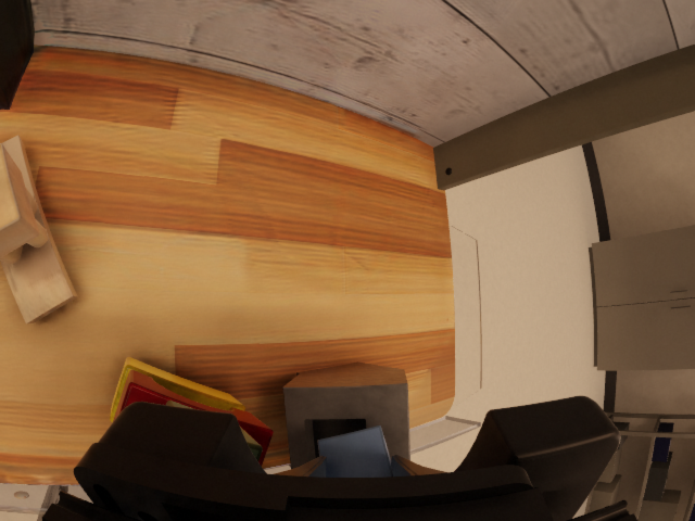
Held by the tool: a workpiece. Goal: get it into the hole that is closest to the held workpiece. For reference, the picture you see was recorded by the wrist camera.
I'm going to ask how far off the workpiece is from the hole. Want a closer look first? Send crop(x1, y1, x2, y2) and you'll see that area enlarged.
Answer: crop(290, 301, 510, 521)
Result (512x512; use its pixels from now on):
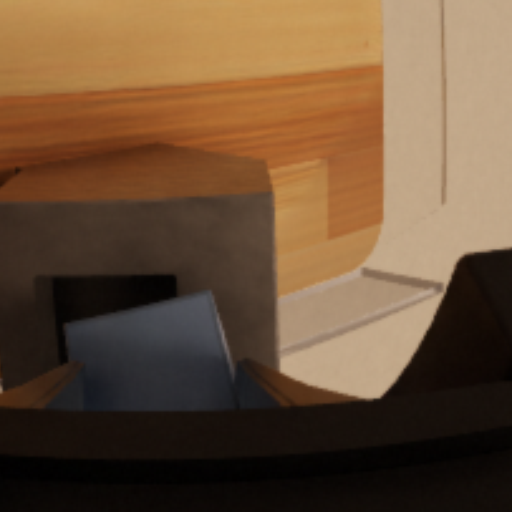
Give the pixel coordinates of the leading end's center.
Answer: (156, 367)
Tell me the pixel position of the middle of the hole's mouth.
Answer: (108, 338)
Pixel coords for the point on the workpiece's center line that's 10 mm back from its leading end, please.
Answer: (154, 389)
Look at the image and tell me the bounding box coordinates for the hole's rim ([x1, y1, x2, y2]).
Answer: [33, 273, 183, 396]
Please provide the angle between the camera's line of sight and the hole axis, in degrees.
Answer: 25
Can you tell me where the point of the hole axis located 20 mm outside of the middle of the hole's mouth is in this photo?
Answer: (93, 377)
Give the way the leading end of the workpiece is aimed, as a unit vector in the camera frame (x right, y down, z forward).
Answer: [0.05, 0.11, 0.99]
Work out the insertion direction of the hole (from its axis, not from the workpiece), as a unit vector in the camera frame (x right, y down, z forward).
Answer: [0.11, 0.12, 0.99]
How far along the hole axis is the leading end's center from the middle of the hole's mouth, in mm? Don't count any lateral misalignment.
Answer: 13 mm
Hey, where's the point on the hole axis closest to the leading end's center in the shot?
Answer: (99, 363)
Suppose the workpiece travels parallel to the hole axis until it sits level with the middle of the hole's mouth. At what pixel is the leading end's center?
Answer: (161, 341)
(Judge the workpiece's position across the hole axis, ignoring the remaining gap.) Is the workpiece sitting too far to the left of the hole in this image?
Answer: No
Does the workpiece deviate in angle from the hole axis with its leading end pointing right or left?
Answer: Left
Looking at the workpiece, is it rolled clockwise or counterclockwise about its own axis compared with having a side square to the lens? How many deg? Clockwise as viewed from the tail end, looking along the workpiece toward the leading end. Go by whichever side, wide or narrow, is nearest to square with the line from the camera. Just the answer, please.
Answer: 19° counterclockwise
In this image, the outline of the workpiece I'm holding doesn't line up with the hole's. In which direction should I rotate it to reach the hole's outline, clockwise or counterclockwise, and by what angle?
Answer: Clockwise, 12°.
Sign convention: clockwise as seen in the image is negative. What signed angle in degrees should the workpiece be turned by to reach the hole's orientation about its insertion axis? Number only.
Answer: -12
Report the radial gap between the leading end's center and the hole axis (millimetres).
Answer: 11
